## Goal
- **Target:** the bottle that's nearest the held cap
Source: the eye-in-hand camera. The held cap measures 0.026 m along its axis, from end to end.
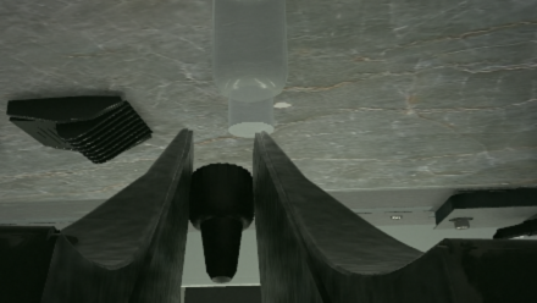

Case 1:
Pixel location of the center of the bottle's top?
(251, 130)
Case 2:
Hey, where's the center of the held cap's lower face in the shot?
(221, 178)
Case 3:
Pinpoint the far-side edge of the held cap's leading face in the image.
(222, 192)
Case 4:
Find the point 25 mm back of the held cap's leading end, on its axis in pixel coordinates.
(221, 277)
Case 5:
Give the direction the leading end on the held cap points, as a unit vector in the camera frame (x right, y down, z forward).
[-0.03, -0.83, 0.56]
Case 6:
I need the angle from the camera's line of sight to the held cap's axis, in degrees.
61°
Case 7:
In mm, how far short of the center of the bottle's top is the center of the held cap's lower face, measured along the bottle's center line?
13.0 mm
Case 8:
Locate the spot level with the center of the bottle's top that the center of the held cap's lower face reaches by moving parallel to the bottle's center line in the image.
(221, 128)
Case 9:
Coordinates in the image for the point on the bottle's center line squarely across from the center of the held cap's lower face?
(252, 179)
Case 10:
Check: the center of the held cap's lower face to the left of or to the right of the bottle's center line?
left
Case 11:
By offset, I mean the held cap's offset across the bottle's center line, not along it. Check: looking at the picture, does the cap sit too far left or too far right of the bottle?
Too far left
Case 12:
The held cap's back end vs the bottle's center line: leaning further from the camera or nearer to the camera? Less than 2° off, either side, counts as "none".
nearer
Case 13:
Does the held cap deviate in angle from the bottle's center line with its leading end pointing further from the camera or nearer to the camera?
further
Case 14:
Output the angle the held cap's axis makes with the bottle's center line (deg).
13°
